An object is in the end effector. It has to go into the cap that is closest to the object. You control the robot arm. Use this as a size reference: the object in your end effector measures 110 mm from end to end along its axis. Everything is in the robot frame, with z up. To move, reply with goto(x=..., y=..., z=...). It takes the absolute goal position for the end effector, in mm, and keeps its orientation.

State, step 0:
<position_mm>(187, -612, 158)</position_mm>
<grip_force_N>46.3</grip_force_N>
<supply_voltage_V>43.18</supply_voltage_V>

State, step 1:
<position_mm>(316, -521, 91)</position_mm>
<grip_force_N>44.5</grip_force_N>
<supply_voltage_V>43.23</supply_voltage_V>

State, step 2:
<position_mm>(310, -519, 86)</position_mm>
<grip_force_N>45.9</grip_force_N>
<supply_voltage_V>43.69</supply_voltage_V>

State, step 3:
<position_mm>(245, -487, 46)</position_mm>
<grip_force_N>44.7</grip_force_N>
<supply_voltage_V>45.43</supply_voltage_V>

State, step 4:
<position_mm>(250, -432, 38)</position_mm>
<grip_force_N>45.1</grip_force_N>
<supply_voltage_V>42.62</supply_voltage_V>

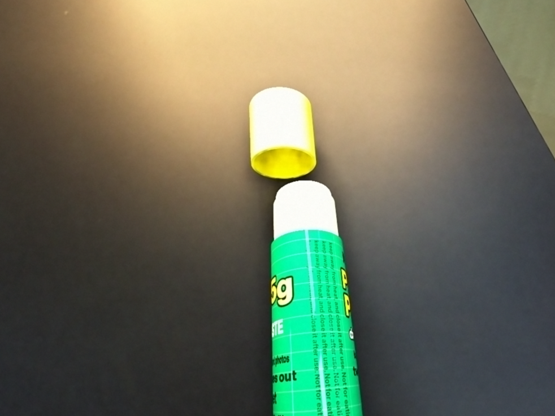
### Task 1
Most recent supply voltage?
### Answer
42.62 V
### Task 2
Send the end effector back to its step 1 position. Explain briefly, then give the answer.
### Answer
Now at (250, -432, 38)
Move by (66, -89, 53)
x: 250 + 66 = 316
y: -432 - 89 = -521
z: 38 + 53 = 91
So: goto(x=316, y=-521, z=91)
